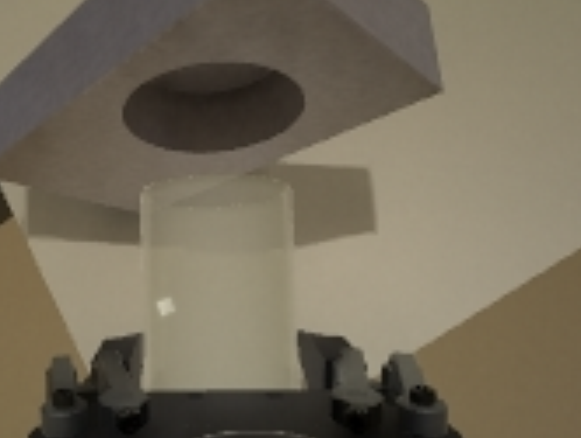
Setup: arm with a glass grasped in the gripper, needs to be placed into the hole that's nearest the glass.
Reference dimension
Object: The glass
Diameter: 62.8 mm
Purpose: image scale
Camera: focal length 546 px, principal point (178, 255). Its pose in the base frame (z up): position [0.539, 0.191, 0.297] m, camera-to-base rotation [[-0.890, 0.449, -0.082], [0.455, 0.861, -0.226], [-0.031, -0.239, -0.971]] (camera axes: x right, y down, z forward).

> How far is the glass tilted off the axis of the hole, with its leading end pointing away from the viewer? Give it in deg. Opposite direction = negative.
-7
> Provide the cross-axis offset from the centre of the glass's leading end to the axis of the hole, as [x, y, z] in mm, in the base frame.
[0.9, -0.4, 33.2]
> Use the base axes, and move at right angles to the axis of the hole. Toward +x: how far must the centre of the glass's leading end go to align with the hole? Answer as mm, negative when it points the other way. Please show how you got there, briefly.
Move to the right ≈ 1.0 mm, along [-0.91, 0.42, 0.06]
Move away from the viewer ≈ -33.2 mm, along [-0.05, 0.02, -1.00]
x: 1.0 × -0.91 + -33.2 × -0.05 = 0.8 mm
=> +0.8
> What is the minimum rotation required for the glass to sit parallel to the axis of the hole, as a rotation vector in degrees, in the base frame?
[7, -3, 2]
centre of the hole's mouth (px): (212, 114)
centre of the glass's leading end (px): (215, 193)
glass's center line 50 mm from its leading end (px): (218, 312)
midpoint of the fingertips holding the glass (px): (218, 337)
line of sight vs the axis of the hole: 62°
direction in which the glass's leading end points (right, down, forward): [-0.02, -0.99, 0.11]
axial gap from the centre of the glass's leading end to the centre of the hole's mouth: 18.3 mm
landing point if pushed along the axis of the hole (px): (212, 152)
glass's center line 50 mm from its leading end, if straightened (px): (222, 311)
